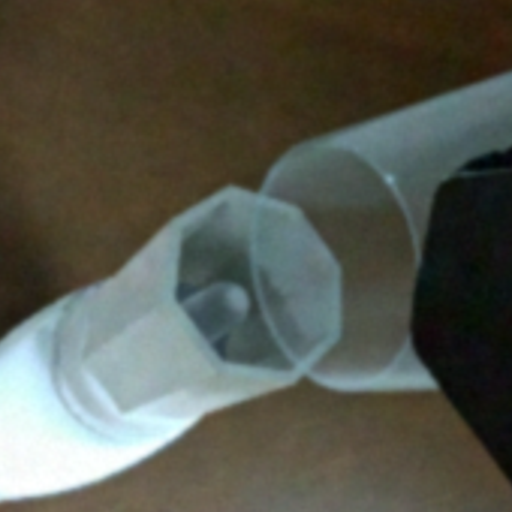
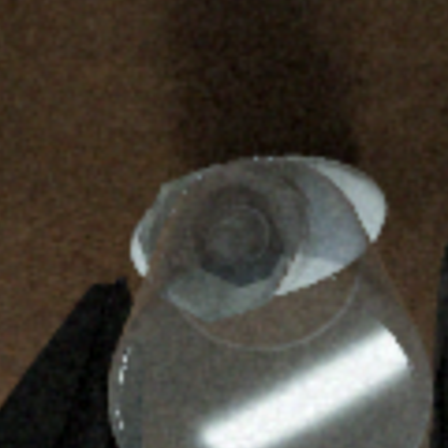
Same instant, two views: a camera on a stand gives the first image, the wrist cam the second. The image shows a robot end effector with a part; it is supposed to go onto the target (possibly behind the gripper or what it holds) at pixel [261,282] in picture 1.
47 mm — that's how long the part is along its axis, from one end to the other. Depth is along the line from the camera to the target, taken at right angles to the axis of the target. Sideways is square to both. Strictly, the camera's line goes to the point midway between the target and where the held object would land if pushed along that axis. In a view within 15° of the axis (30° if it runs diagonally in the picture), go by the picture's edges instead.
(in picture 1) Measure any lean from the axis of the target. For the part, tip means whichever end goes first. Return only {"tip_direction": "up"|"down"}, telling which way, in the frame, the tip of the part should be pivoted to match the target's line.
{"tip_direction": "down"}
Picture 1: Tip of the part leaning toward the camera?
Yes
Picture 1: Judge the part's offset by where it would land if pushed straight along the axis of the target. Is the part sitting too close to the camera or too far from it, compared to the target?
Too far
